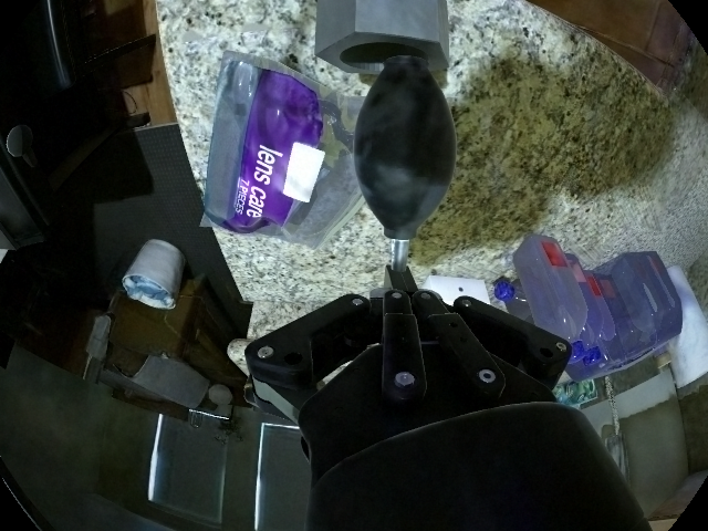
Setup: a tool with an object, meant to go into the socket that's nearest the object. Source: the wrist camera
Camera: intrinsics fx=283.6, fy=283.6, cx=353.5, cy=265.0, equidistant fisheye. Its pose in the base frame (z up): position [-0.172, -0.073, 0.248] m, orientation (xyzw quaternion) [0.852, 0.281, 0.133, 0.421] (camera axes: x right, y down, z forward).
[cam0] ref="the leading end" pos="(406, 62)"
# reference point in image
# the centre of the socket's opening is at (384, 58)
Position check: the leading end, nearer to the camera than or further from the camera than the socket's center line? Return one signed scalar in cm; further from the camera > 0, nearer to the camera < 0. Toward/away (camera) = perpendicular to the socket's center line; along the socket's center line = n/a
-0.26

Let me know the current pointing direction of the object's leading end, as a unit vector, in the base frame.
[-0.50, 0.69, -0.52]

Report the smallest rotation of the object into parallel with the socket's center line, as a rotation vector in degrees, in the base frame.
[1, 0, -1]

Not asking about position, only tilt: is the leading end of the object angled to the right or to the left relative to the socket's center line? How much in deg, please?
1 degree left

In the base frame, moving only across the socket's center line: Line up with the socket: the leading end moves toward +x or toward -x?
-x
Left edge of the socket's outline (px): (340, 59)
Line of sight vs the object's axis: 70 degrees
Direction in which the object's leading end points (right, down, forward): [0.01, -0.93, -0.36]
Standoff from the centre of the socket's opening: 0.28 cm
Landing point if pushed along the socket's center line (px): (406, 58)
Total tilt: 1 degree
